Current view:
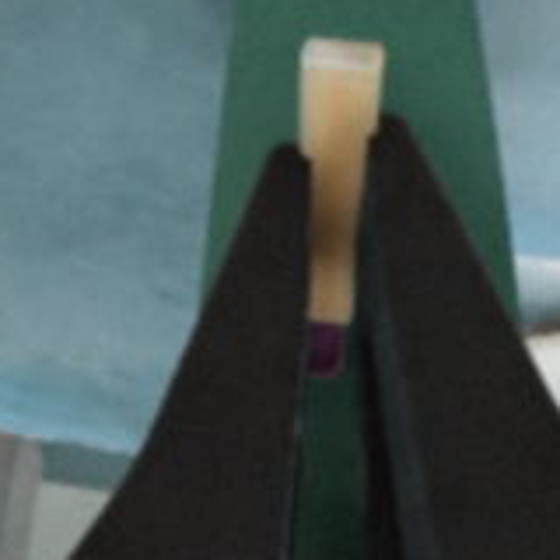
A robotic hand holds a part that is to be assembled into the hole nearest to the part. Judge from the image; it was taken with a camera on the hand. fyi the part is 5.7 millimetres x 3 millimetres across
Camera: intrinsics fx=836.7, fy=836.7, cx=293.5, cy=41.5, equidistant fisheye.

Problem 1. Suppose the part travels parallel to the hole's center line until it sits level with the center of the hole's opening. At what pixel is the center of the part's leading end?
[325, 342]
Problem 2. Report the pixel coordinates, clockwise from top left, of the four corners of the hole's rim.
[246, 306], [338, 308], [338, 373], [241, 370]
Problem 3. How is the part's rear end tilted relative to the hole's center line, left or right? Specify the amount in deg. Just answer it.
1 degree right
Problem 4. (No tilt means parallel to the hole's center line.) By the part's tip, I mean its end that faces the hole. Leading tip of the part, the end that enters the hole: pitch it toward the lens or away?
Toward the lens
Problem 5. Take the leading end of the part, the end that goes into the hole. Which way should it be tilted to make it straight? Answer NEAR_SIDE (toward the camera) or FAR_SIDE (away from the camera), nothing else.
NEAR_SIDE
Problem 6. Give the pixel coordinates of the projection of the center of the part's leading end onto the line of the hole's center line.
[288, 309]
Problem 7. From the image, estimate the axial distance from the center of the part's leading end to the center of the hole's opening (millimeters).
9
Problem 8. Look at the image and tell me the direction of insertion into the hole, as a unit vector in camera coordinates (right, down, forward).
[0.03, 0.70, 0.72]
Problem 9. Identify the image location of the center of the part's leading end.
[326, 312]
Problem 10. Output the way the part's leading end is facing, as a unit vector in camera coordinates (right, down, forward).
[0.00, 0.67, 0.74]
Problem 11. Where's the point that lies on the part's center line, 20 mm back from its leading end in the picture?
[332, 224]
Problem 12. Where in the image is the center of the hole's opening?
[291, 339]
